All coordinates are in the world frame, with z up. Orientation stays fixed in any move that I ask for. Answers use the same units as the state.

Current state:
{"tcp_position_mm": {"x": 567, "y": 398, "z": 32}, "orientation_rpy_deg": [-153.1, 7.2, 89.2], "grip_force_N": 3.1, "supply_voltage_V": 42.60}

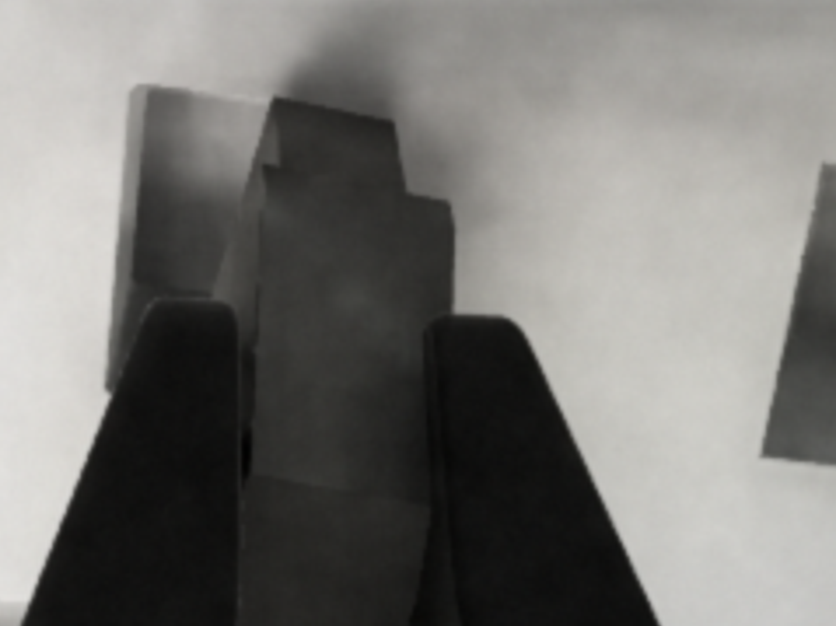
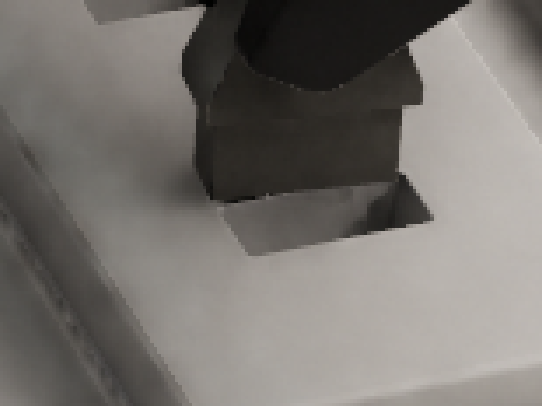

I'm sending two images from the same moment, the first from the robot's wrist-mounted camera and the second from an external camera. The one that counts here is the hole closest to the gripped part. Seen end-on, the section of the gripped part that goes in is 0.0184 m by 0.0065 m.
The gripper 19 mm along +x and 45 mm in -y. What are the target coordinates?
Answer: {"x": 586, "y": 353, "z": 32}
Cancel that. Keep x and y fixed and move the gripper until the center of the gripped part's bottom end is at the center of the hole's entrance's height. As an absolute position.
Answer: {"x": 567, "y": 398, "z": 31}
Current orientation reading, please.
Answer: [-153.1, 7.2, 89.2]
